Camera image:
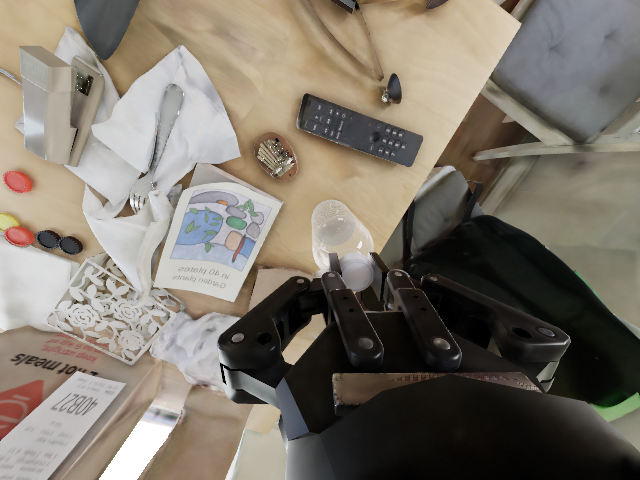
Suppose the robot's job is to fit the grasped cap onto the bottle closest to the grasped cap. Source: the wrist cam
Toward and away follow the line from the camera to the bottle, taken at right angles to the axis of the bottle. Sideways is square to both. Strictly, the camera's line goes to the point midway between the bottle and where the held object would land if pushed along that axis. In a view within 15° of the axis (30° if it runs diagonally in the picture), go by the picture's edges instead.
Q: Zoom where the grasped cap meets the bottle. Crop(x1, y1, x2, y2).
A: crop(290, 220, 390, 320)
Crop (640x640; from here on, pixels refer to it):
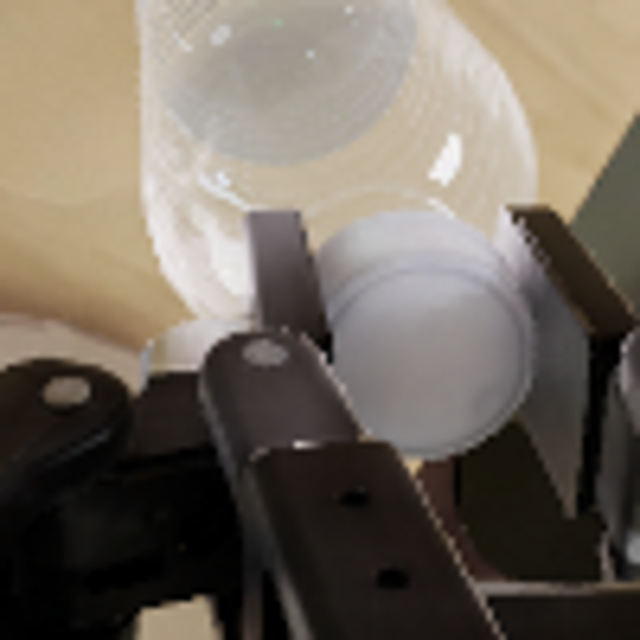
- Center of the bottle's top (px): (375, 282)
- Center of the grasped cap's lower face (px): (403, 316)
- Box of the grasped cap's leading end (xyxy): [288, 209, 518, 417]
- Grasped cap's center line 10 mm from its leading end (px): (418, 354)
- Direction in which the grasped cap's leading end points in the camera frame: [-0.02, -0.31, 0.95]
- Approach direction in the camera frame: [-0.04, -0.31, 0.95]
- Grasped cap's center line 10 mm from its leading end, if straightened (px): (419, 354)
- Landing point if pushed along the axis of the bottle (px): (383, 268)
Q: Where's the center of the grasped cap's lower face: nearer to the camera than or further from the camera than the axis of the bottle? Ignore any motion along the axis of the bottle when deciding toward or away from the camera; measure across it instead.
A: Nearer
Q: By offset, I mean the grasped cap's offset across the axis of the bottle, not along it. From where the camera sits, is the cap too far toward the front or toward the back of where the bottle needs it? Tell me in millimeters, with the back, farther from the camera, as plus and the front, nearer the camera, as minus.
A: -1.5 mm
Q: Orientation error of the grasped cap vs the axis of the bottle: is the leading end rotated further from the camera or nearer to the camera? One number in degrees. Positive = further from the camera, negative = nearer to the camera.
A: 1
